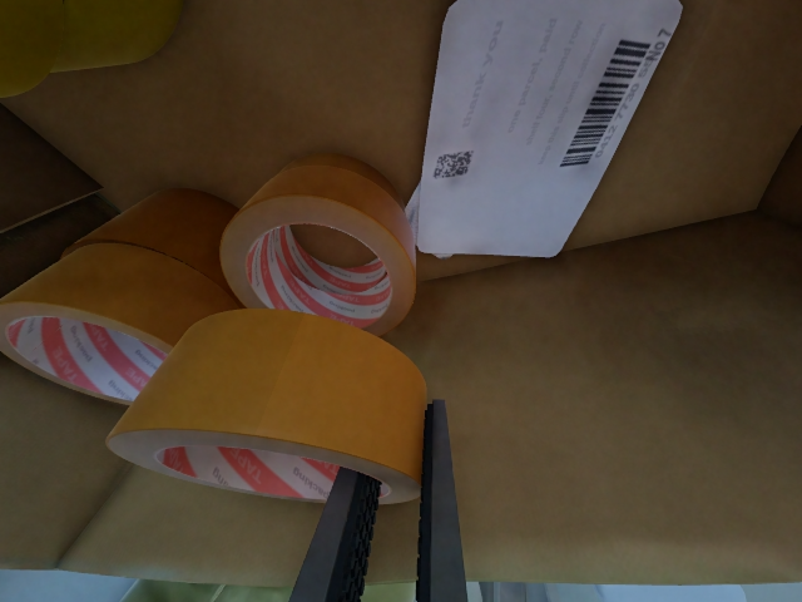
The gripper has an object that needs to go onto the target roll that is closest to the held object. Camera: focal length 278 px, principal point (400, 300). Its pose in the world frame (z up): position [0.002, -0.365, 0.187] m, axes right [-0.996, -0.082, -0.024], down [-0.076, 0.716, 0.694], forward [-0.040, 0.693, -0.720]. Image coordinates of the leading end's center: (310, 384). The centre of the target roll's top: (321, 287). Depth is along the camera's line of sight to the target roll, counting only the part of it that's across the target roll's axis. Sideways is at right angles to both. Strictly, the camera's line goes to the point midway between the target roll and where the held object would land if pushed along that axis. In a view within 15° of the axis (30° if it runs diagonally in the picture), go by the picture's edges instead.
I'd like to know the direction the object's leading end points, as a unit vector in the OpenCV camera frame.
[0.07, -0.73, 0.68]
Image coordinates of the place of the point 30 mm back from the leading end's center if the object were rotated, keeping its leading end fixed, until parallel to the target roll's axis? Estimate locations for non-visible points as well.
(289, 461)
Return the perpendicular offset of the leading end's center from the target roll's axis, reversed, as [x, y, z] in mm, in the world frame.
[5.9, -10.8, 0.0]
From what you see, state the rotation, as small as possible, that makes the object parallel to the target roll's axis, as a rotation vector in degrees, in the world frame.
[3, -3, 0]
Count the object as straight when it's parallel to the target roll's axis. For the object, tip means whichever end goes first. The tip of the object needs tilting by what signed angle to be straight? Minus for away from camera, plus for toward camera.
-4°
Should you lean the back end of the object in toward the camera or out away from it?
toward
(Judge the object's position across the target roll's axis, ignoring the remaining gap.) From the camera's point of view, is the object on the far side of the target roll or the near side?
The far side
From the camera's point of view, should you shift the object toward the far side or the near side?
The near side
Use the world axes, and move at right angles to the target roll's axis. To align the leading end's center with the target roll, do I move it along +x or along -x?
+x
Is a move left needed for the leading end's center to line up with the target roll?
yes
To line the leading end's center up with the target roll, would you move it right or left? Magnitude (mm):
left, 8.9 mm
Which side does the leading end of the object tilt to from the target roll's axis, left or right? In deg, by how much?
right, 1 degree
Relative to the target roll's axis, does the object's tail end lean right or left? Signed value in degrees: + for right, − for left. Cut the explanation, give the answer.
-1
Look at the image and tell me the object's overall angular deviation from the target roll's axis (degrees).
4 degrees
